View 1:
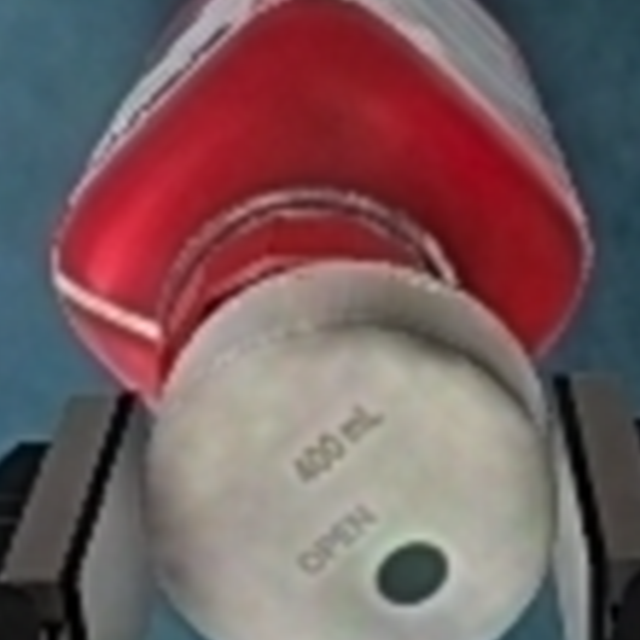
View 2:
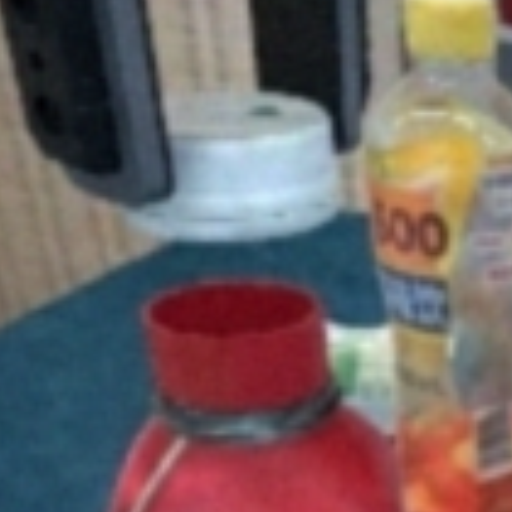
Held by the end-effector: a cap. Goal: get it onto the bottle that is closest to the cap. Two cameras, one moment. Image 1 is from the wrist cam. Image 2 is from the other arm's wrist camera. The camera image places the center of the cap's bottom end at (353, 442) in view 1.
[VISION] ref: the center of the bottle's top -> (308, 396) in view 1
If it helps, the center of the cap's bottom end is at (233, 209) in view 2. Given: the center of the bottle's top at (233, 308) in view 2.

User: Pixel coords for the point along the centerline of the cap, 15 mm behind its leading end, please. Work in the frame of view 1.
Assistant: (349, 508)

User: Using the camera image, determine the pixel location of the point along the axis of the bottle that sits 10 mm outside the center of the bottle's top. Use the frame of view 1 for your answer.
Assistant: (305, 433)

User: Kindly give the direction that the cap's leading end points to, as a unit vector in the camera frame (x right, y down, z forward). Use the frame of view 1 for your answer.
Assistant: [0.03, -0.23, 0.97]

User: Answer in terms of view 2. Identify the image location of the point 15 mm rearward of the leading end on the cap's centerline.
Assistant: (220, 127)

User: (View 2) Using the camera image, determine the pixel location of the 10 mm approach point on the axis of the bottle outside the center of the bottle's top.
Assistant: (226, 258)

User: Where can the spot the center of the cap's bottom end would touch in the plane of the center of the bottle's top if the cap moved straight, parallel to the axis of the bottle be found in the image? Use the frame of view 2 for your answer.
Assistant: (245, 298)

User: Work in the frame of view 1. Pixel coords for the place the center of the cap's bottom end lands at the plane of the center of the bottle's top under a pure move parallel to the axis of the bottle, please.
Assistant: (354, 375)

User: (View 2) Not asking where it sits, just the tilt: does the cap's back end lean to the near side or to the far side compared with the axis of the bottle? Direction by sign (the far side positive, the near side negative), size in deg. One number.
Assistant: -1

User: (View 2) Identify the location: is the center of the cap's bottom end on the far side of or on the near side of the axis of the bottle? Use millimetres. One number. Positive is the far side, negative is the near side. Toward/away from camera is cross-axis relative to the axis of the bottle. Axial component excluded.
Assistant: 5.3

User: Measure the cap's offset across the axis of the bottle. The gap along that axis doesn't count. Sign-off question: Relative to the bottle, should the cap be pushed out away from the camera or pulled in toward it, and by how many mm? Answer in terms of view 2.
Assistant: In toward the camera, 5.3 mm
